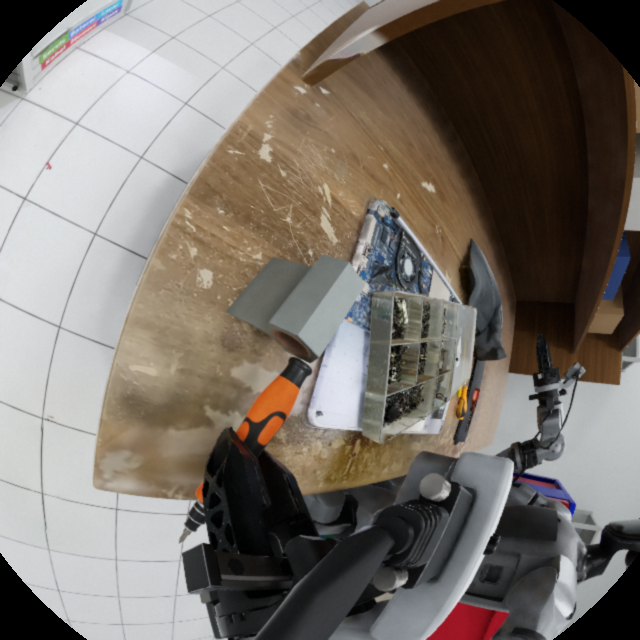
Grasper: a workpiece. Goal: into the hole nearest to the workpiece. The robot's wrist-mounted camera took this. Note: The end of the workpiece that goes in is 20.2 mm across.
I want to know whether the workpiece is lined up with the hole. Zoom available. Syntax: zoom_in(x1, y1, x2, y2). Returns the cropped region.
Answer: zoom_in(210, 290, 390, 470)
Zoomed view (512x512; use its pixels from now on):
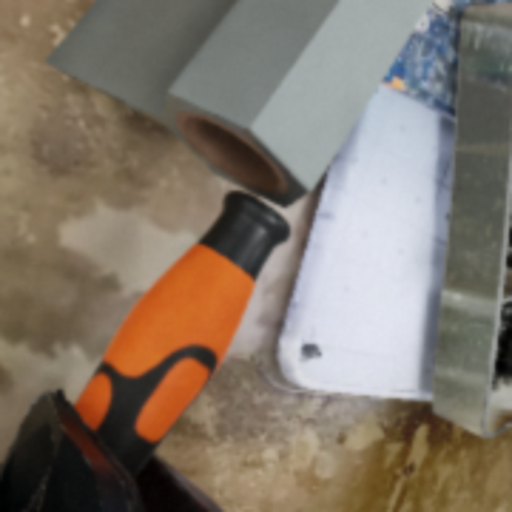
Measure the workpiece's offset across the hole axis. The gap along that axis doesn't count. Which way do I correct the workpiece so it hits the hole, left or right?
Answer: left
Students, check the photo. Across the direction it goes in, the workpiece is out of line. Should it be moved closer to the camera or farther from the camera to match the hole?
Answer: Closer
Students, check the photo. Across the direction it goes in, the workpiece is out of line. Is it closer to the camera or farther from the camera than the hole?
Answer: Farther
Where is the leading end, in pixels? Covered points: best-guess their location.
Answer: (263, 207)
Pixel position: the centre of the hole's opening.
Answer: (230, 154)
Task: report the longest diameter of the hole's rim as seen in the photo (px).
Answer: 117
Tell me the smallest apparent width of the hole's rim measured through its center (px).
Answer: 35
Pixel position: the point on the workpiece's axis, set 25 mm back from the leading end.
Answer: (195, 308)
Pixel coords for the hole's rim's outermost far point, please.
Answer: (222, 168)
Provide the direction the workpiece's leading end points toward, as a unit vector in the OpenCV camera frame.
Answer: [0.52, -0.75, 0.40]
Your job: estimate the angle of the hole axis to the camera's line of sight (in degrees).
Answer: 73
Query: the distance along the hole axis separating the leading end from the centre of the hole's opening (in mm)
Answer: 2.3
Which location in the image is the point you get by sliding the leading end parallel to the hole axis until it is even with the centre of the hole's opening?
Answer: (269, 198)
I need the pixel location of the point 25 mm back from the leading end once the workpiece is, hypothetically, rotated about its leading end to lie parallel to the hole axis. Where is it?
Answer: (195, 309)
